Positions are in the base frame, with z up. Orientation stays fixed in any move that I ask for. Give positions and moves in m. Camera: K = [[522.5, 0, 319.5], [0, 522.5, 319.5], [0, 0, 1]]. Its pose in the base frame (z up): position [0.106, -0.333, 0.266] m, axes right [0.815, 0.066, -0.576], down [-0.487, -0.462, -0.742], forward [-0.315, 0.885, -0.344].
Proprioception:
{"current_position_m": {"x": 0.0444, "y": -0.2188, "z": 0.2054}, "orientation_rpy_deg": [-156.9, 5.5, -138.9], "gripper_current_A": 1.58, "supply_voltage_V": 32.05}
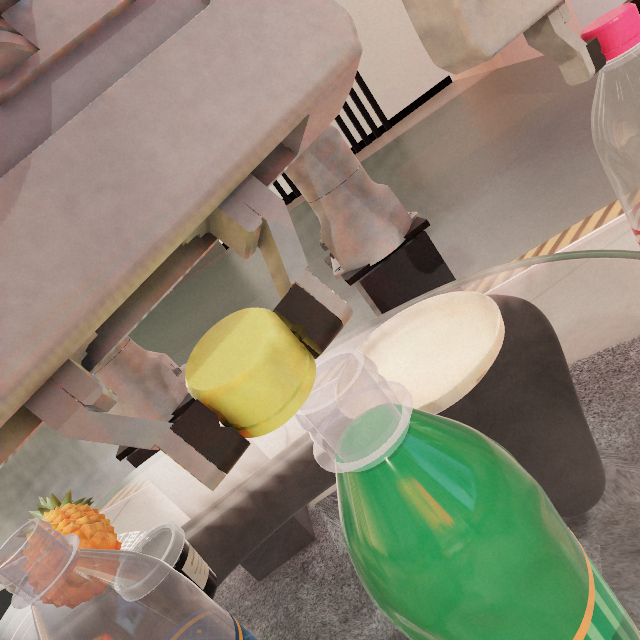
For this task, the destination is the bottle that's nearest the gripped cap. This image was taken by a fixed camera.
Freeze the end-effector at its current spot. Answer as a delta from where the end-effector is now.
{"x": 0.0000, "y": 0.0000, "z": 0.0000}
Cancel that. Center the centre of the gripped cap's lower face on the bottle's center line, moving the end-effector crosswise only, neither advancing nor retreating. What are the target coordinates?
{"x": 0.0598, "y": -0.2191, "z": 0.2054}
